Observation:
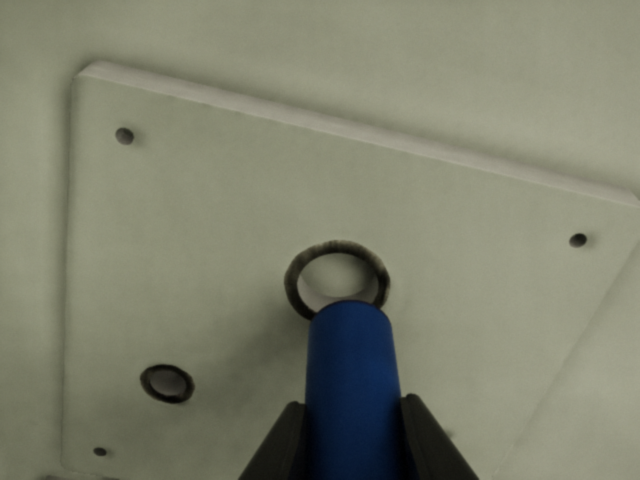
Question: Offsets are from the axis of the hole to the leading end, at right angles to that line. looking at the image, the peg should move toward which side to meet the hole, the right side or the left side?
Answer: the left side

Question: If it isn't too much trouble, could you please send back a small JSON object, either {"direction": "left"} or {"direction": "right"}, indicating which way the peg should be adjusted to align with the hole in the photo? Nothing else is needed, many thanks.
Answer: {"direction": "left"}

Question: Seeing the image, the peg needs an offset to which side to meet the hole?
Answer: The left

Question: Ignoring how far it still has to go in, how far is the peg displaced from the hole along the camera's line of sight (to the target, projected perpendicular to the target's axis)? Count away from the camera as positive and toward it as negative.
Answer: -1.7 mm
